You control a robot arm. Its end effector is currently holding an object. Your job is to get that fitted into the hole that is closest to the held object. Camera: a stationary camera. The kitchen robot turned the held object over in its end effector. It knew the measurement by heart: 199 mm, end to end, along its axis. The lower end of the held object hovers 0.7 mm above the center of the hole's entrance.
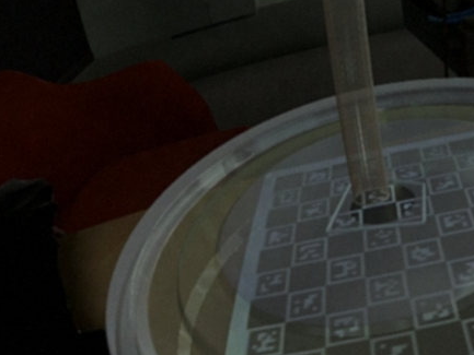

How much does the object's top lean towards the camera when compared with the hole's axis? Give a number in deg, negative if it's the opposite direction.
-6
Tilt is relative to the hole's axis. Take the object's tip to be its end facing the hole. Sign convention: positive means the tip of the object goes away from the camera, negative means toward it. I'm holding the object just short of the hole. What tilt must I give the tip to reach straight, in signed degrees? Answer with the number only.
6
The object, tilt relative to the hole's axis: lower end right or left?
left
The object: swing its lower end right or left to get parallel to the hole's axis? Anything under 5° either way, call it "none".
none
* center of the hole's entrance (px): (372, 200)
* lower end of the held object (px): (371, 197)
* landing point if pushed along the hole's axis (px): (372, 201)
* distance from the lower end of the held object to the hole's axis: 0.1 mm
